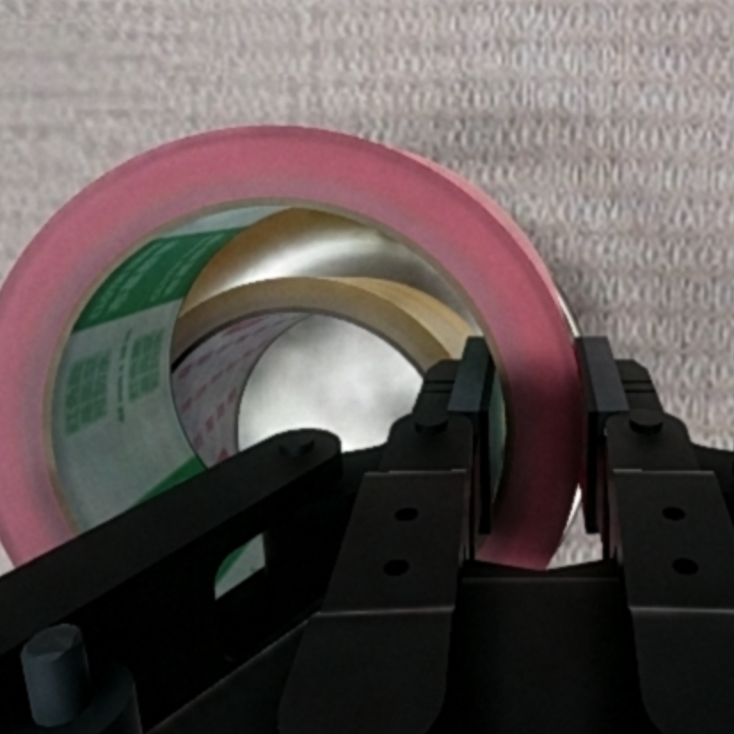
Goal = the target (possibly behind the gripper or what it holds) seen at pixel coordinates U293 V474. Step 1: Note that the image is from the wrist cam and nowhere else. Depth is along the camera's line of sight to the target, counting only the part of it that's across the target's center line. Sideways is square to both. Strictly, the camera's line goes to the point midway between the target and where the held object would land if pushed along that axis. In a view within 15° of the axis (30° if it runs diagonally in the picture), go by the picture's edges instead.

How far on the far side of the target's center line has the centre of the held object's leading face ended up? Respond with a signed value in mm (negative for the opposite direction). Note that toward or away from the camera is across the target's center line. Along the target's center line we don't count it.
-24.4

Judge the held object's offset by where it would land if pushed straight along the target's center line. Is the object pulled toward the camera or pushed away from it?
pulled
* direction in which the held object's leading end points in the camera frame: [-0.02, -0.09, 1.00]

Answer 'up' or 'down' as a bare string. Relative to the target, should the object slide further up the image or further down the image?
down

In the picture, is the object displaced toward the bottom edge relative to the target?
No
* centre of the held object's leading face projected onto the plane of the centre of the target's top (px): (352, 366)

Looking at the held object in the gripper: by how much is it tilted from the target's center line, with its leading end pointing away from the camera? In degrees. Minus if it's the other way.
0.8

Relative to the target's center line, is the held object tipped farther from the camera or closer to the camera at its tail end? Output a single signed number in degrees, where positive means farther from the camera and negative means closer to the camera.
-0.8
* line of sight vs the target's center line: 25.1 degrees
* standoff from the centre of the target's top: 7.4 mm
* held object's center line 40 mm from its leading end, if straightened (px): (268, 399)

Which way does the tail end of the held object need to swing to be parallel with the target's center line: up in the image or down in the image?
up
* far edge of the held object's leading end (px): (147, 478)
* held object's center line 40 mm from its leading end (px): (286, 425)
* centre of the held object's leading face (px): (342, 370)
